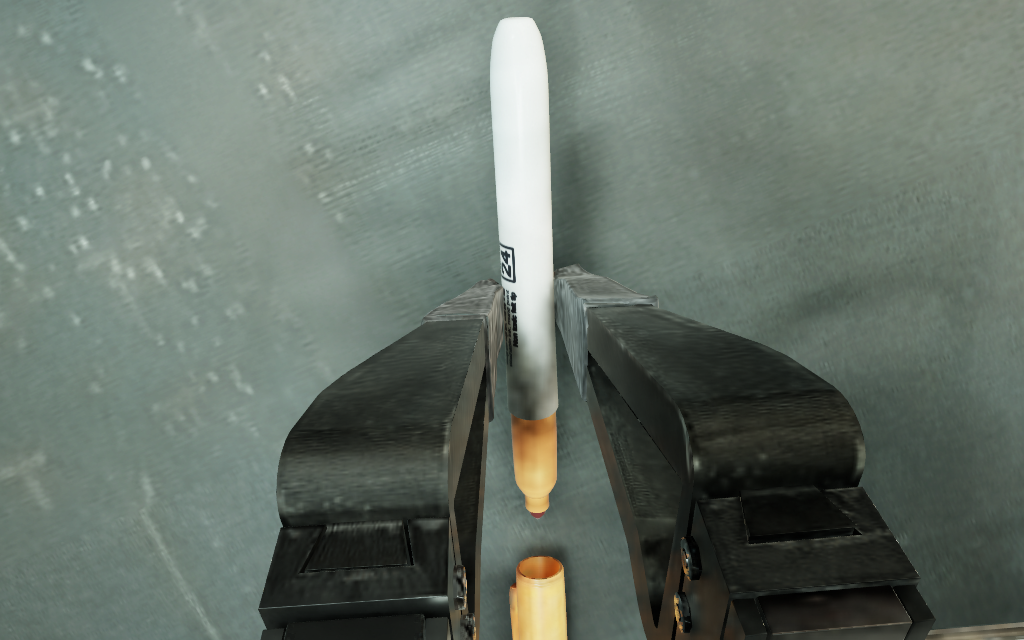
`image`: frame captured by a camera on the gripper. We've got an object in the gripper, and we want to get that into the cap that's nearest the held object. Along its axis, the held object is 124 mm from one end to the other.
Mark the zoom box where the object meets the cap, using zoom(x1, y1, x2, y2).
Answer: zoom(450, 430, 640, 620)
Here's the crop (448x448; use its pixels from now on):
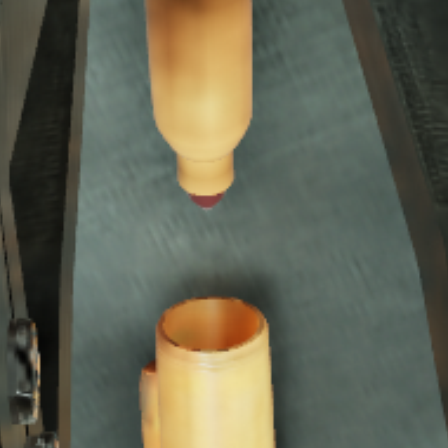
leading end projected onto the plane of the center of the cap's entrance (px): (212, 324)
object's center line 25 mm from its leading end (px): (199, 34)
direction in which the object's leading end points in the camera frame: [0.05, 0.89, 0.46]
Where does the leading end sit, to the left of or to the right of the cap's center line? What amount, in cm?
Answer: right, 0.02 cm
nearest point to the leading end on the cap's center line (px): (205, 206)
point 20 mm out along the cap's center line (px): (203, 161)
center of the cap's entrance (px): (211, 323)
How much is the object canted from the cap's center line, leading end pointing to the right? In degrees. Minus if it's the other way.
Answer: 0
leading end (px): (206, 207)
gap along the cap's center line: 1.45 cm
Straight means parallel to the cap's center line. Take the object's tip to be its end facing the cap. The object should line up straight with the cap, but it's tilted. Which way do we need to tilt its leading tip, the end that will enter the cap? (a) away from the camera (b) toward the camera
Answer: b
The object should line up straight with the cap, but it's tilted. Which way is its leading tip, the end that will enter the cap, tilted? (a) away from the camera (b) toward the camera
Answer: a
